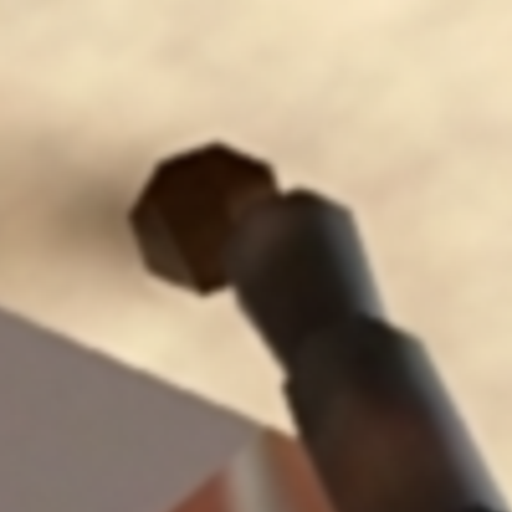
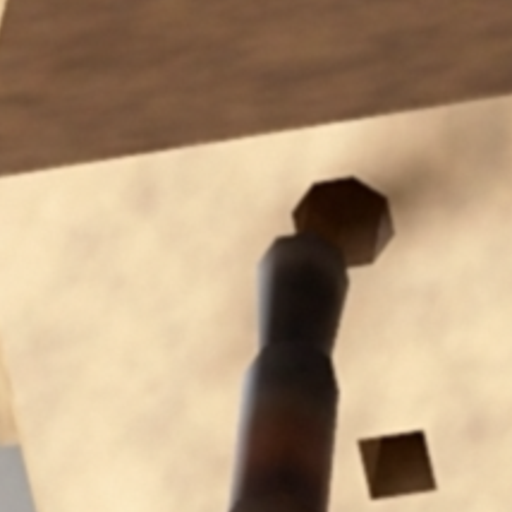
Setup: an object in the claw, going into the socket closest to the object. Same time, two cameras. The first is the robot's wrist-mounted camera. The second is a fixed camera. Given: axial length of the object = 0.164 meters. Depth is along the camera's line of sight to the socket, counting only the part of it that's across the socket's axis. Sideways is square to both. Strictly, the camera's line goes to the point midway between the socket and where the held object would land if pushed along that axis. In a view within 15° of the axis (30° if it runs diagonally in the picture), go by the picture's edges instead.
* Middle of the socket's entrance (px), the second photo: (343, 223)
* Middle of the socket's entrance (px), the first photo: (209, 219)
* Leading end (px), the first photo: (290, 250)
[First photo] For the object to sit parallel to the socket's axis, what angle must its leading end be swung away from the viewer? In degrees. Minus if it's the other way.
-2
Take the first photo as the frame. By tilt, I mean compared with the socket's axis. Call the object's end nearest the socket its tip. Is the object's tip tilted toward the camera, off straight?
No.
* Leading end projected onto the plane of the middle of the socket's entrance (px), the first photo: (274, 221)
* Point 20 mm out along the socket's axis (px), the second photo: (322, 337)
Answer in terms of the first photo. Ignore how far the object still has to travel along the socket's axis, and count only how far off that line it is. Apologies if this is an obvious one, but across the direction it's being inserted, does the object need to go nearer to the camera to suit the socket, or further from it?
nearer
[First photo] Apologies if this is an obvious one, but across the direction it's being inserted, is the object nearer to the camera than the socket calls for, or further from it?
further
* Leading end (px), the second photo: (303, 267)
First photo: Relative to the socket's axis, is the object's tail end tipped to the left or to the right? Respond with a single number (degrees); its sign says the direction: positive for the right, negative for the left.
-1
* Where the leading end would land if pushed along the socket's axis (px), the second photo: (308, 243)
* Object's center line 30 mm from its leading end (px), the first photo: (397, 465)
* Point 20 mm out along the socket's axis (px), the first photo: (285, 362)
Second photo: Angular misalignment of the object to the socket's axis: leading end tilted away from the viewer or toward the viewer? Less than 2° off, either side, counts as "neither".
neither
